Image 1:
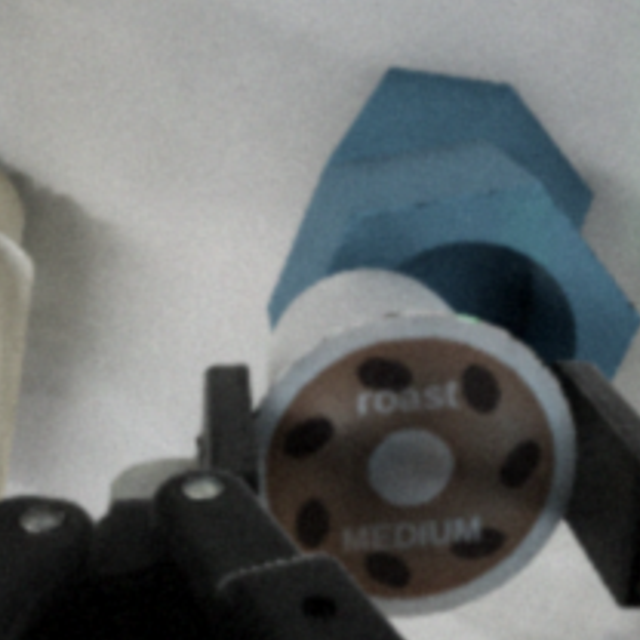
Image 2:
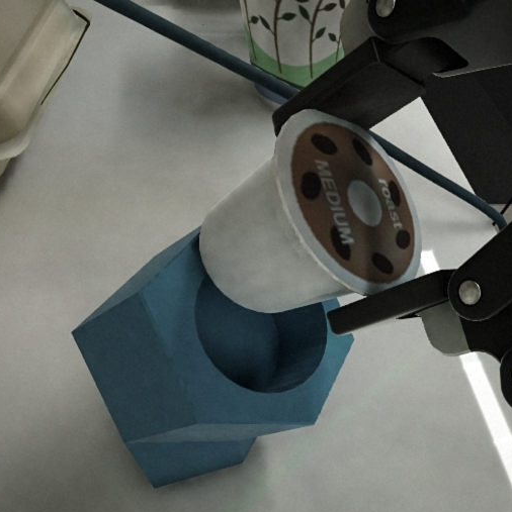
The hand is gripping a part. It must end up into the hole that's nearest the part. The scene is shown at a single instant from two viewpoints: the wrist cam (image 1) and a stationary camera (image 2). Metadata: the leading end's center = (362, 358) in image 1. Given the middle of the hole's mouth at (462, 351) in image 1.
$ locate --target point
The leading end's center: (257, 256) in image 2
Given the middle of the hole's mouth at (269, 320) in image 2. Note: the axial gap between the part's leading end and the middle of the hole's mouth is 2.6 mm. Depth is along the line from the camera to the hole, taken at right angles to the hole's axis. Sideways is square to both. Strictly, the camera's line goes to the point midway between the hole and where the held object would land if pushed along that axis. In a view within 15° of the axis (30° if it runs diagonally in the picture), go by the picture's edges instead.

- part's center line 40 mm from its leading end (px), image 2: (351, 209)
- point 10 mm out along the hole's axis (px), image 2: (290, 311)
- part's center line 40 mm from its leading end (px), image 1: (404, 460)
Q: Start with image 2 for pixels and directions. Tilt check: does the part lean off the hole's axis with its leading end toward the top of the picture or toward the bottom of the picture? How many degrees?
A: up, 1°
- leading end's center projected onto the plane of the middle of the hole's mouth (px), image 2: (252, 259)
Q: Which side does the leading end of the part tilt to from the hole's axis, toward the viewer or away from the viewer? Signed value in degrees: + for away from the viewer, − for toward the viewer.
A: -1
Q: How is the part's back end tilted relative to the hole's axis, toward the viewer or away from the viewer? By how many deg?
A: away, 1°
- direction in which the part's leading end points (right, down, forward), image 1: [-0.05, -0.30, 0.95]
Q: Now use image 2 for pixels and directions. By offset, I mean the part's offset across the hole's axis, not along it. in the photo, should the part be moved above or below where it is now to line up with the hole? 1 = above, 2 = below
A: 2
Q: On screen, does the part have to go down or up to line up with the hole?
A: Down
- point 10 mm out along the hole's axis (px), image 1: (475, 373)
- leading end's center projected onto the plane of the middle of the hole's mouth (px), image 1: (360, 353)
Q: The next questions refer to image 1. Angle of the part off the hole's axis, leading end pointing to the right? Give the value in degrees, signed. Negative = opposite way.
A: -1
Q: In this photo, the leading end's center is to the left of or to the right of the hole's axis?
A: left
